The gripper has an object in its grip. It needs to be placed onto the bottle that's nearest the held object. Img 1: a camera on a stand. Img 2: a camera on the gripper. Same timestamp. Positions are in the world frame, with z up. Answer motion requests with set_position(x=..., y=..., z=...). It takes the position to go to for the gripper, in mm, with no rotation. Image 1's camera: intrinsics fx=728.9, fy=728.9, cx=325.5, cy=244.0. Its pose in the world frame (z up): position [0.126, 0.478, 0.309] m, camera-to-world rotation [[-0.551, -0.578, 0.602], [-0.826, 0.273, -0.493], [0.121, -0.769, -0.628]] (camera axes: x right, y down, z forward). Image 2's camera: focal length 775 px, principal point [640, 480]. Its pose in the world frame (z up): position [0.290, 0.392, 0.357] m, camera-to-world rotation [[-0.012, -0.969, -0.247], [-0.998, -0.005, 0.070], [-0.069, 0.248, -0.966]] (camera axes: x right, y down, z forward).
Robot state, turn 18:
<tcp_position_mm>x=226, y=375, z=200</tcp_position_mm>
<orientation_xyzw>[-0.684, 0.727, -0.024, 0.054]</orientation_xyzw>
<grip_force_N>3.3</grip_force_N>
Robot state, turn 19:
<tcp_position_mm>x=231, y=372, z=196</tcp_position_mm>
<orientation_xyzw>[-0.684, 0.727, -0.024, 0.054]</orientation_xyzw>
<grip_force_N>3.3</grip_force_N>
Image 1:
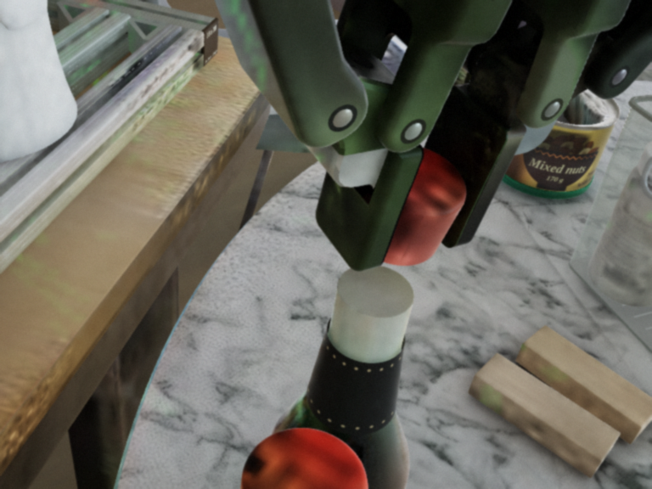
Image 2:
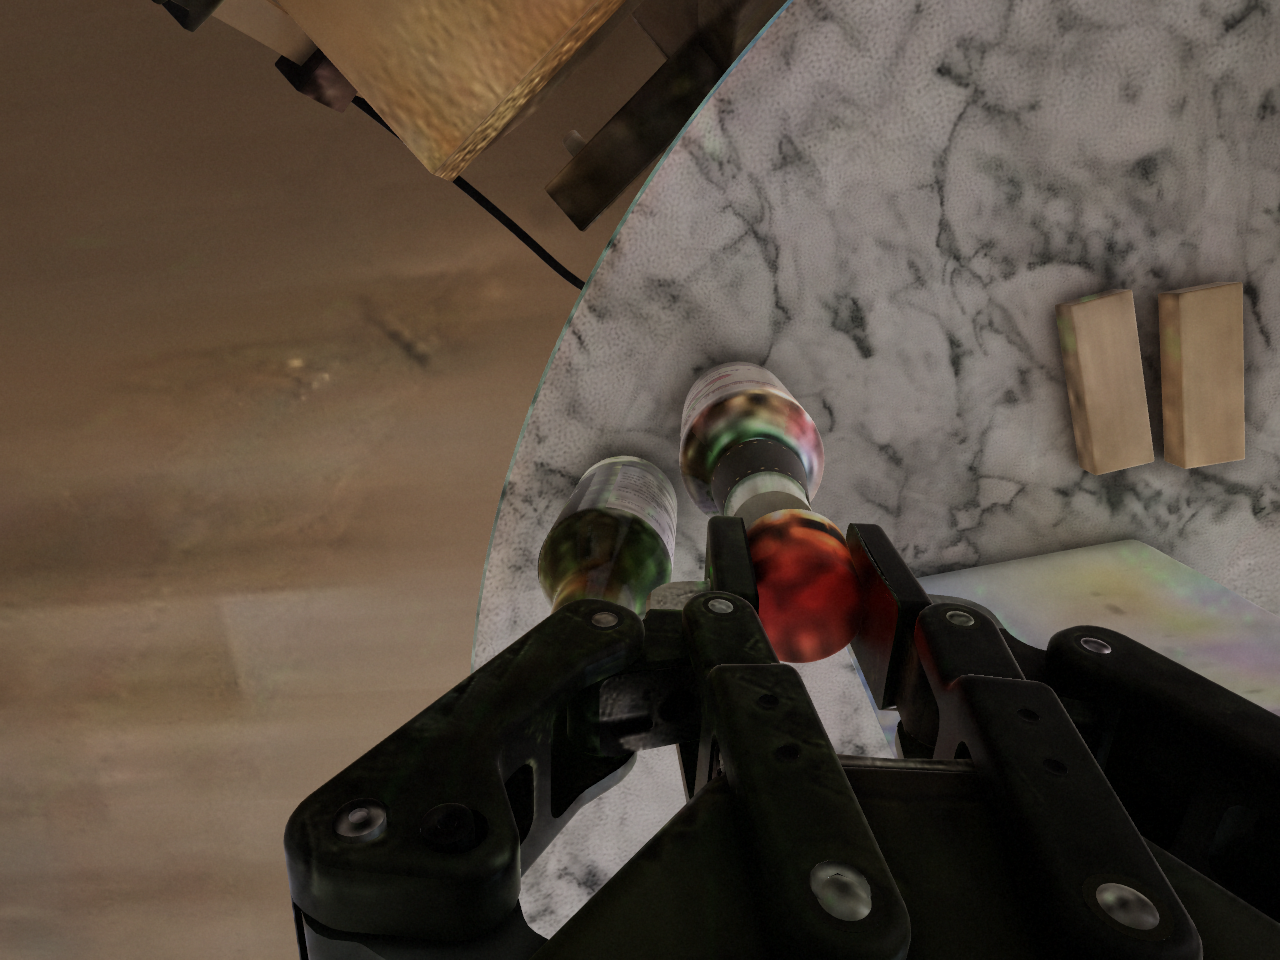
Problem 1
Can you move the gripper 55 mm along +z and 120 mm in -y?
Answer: set_position(x=231, y=252, z=251)
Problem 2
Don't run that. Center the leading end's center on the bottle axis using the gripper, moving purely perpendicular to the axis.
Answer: set_position(x=230, y=374, z=196)
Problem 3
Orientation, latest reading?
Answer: [-0.684, 0.727, -0.024, 0.054]
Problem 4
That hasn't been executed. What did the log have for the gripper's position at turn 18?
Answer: x=226, y=375, z=200
